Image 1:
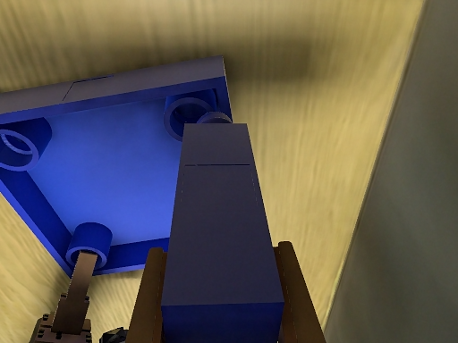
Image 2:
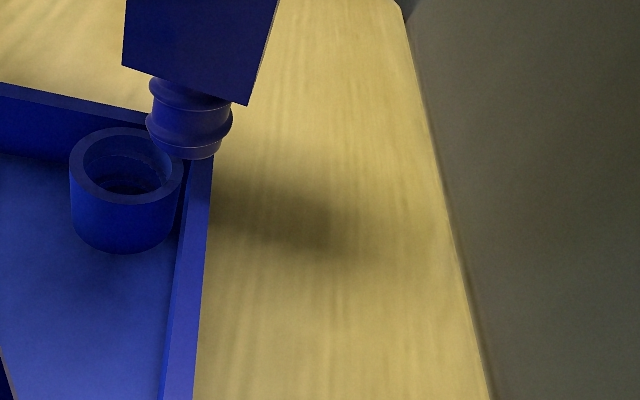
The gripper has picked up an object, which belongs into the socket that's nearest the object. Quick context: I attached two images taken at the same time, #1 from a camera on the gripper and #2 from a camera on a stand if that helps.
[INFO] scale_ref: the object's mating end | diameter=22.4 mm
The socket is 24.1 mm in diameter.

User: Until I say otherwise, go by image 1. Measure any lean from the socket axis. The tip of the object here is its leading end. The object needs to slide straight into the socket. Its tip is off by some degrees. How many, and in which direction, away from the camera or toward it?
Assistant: 7 degrees, away from the camera.
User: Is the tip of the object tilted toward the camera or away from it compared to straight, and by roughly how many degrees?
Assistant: Away from the camera, 7°
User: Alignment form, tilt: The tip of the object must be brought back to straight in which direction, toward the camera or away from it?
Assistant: The tip must be brought back 7° toward the camera.
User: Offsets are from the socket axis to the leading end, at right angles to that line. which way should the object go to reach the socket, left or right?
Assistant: left
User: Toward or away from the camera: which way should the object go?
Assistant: Away from the camera
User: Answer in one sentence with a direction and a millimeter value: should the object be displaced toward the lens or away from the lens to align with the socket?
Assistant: It should be displaced 4 mm away from the lens.
